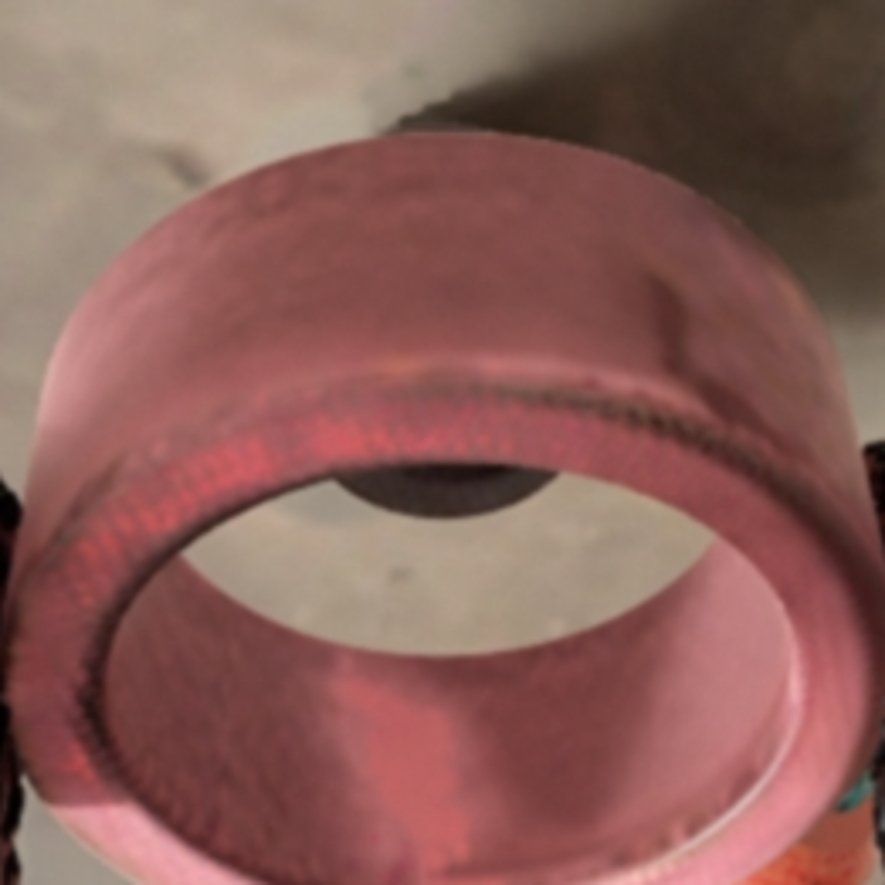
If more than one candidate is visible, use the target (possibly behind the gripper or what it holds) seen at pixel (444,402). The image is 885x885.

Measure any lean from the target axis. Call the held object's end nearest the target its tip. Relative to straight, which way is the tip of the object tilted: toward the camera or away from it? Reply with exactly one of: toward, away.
toward
